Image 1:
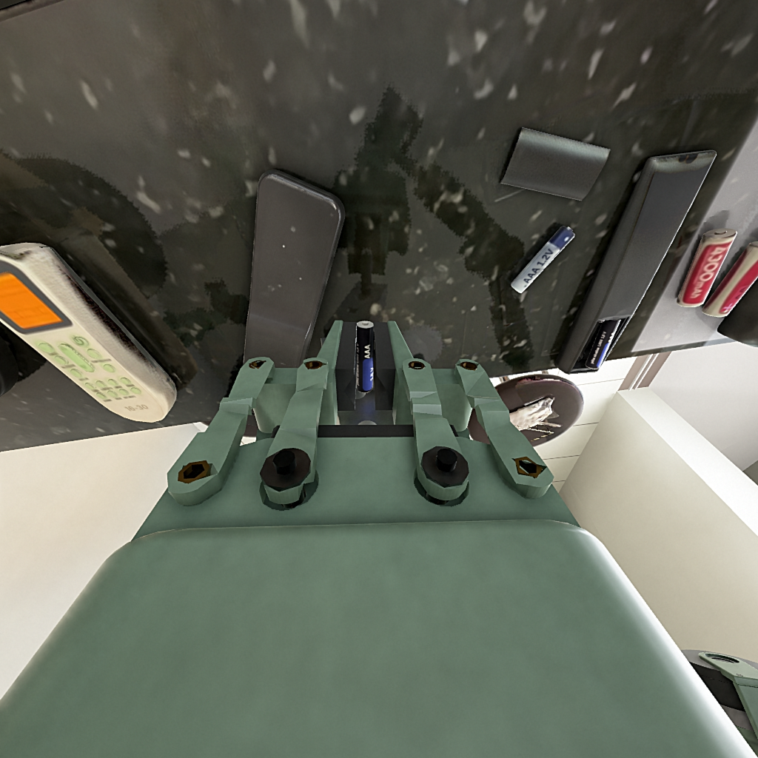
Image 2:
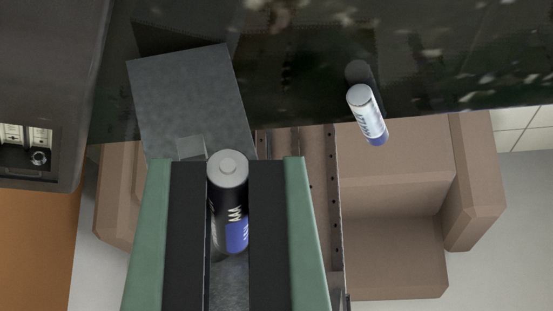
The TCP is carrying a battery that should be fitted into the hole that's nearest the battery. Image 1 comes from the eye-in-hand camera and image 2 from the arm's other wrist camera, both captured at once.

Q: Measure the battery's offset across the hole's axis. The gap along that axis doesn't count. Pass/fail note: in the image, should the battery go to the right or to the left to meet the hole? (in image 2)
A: To the left

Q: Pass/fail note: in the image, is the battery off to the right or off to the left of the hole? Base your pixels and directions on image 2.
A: Off to the right

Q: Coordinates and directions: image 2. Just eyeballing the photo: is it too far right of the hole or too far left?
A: It's too far right.

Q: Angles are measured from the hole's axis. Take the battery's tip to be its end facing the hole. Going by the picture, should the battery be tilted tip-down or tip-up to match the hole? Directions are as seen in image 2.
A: tip-up

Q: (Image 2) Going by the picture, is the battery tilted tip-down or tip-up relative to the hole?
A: tip-down
